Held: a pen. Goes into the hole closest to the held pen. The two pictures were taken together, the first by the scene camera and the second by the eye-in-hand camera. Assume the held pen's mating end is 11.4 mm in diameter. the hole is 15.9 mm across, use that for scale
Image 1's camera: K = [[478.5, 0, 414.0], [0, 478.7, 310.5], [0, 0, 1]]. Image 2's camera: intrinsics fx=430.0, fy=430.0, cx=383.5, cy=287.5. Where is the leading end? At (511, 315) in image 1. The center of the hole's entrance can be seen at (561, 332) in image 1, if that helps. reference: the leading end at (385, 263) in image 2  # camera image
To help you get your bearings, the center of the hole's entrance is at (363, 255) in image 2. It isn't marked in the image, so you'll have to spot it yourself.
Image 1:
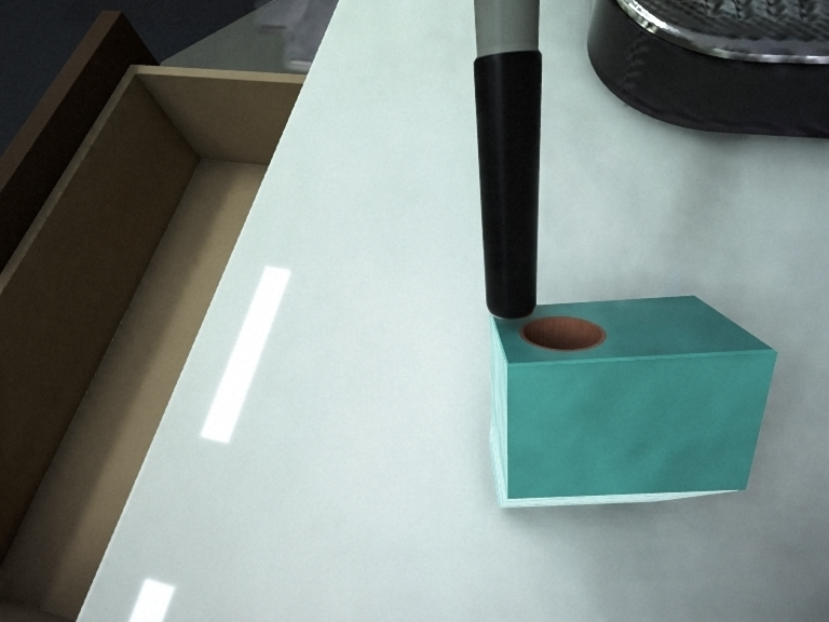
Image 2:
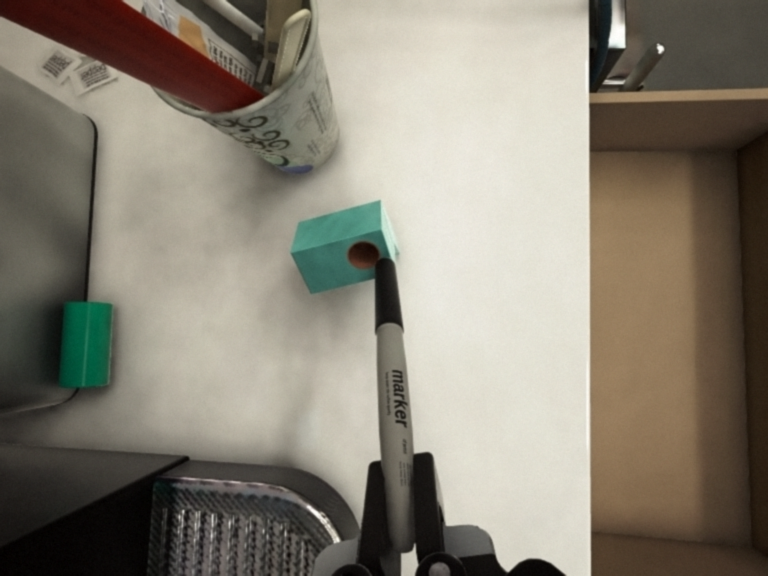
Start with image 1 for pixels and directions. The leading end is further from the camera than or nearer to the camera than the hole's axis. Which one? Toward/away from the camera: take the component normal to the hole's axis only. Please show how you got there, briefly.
Image 1: leading end at (511, 315), hole at (561, 332)
Image 2: leading end at (385, 263), hole at (363, 255)
Let g be the gap along the axis, d the offset away from image 1's camera, and s the offset to the right in image 1
s ≈ -10.7 mm
In image 1 it looks 3.2 mm out along the axis: 0.91 g + 0.42 d + 0.02 s = 3.2
In image 2 it looks 3.9 mm out along the axis: 0.54 g + 0.83 d + 0.1 s = 3.9
Solving: g = 1.4 mm, d = 5.1 mm
Final answer: further

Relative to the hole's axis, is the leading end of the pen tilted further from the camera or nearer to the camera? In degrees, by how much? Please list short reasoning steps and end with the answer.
If it were straight, the pen would be seen about 67° from end-on
It's seen about 68° from end-on
Its back end leans 68 - 67 = 1° further from the camera, so its leading end points nearer to the camera
Final answer: nearer, 1°

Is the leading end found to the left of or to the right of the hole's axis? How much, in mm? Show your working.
Leading end at (511, 315), hole at (561, 332)
Gap along the axis ≈ 1.5 mm
Pushed straight in, it lands at (511, 321)
Its miss has a component of 50.7 px to the left
Scale that way ≈ 4.71 px/mm
Offset = 50.7 / 4.71 = 10.8 mm
Final answer: left, 10.8 mm
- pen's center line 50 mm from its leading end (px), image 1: (507, 68)
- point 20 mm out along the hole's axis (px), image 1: (565, 239)
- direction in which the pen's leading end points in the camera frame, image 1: [0.09, 0.93, 0.36]
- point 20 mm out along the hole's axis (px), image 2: (363, 277)
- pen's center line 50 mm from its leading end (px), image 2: (389, 329)
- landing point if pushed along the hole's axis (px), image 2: (384, 262)

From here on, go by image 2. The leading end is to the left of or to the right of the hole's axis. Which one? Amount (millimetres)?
right, 11.1 mm

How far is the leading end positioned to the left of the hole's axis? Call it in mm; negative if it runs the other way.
-11.1
